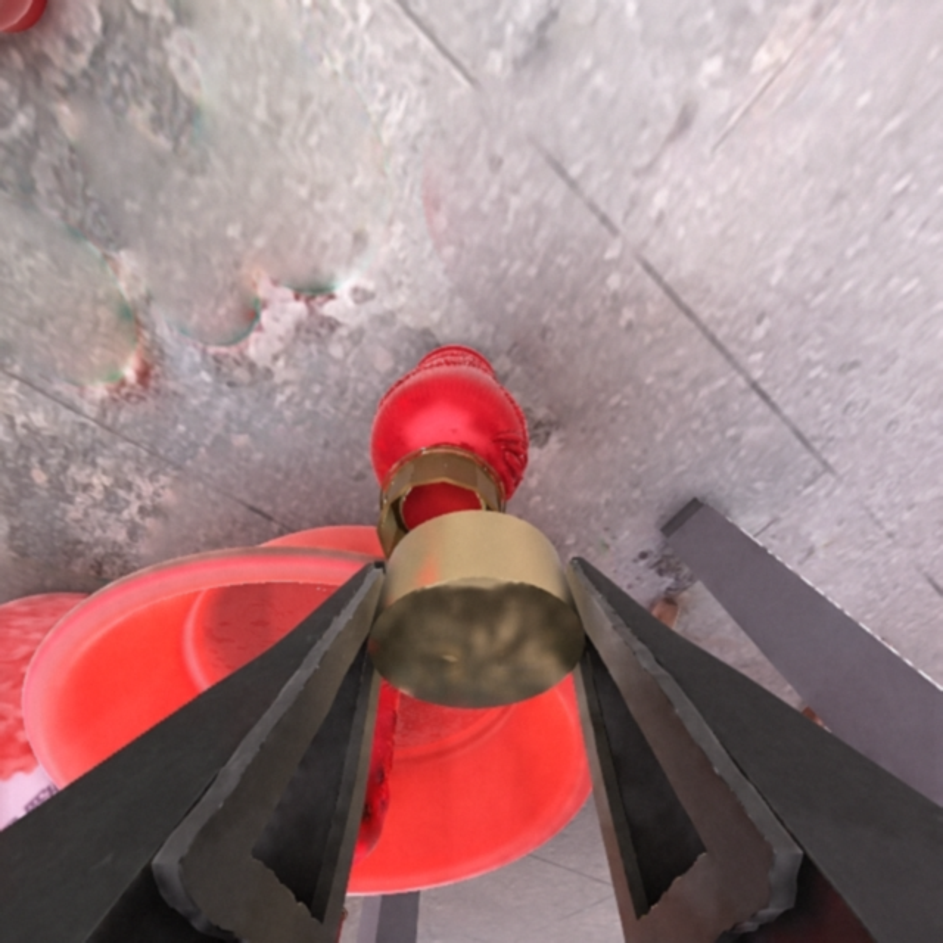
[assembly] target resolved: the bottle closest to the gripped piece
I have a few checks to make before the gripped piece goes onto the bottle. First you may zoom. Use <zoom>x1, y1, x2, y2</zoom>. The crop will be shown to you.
<zoom>330, 430, 620, 720</zoom>
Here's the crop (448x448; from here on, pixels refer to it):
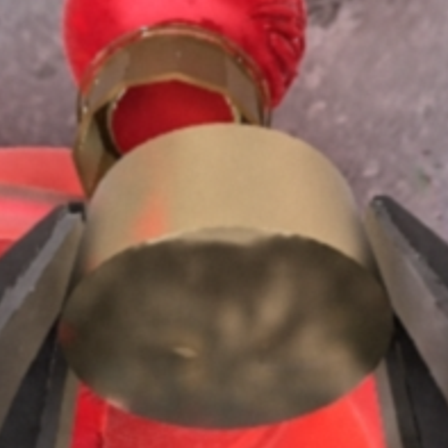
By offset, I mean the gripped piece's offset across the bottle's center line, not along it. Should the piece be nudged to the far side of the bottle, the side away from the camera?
Yes
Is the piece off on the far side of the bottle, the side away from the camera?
No
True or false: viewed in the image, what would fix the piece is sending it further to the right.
False
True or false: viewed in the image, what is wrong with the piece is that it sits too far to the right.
True
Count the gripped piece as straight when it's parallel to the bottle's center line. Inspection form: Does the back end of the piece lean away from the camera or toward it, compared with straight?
The back end leans 6° away from the camera.
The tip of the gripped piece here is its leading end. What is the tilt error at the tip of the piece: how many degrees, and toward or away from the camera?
6° toward the camera
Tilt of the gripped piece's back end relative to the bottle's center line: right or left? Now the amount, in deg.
0 degrees
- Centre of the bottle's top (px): [170, 161]
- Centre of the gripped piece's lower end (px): [222, 228]
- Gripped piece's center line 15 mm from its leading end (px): [225, 301]
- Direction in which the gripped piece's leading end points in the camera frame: [-0.02, -0.51, 0.86]
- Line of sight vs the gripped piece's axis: 47 degrees
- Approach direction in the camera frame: [-0.02, -0.41, 0.91]
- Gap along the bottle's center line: 22 mm
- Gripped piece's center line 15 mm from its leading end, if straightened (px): [225, 294]
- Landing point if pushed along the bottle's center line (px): [220, 158]
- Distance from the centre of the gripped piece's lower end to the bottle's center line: 11 mm
